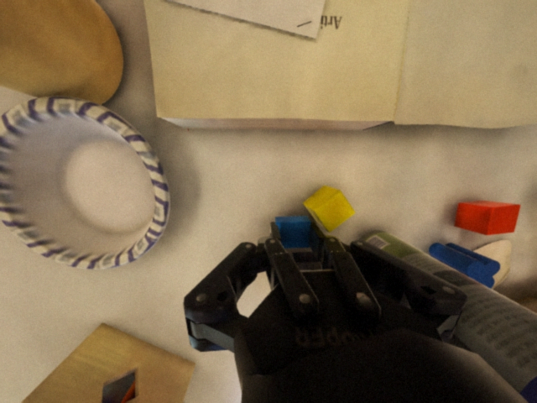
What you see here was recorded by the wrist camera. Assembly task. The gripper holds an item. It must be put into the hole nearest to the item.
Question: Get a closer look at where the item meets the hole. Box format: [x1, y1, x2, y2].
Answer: [220, 170, 370, 320]
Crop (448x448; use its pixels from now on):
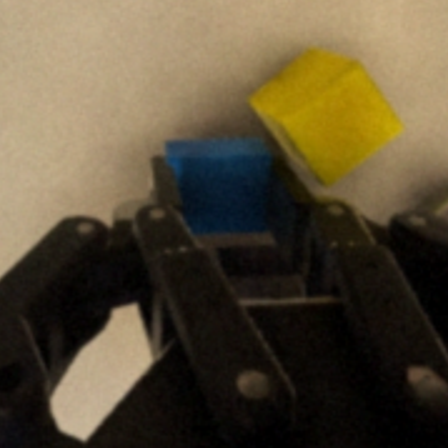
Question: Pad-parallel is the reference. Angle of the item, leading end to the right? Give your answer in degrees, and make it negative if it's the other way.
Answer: 1.8
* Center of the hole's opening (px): (274, 259)
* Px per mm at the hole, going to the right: 2.9
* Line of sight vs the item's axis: 58.7°
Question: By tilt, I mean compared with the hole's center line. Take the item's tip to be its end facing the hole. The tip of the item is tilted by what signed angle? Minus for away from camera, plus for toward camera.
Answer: -3.8°
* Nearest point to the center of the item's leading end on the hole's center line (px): (275, 229)
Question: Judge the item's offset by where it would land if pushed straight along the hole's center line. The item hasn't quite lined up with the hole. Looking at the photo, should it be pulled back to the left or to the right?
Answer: It should be pulled back to the right.
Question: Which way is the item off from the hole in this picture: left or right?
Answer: left
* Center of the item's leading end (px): (214, 222)
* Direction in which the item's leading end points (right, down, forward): [0.03, 0.96, 0.28]
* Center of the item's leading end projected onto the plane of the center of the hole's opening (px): (214, 251)
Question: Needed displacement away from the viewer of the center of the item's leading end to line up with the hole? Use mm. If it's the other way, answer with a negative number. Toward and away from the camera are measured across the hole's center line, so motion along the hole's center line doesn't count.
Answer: -2
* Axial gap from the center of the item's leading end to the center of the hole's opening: 12 mm
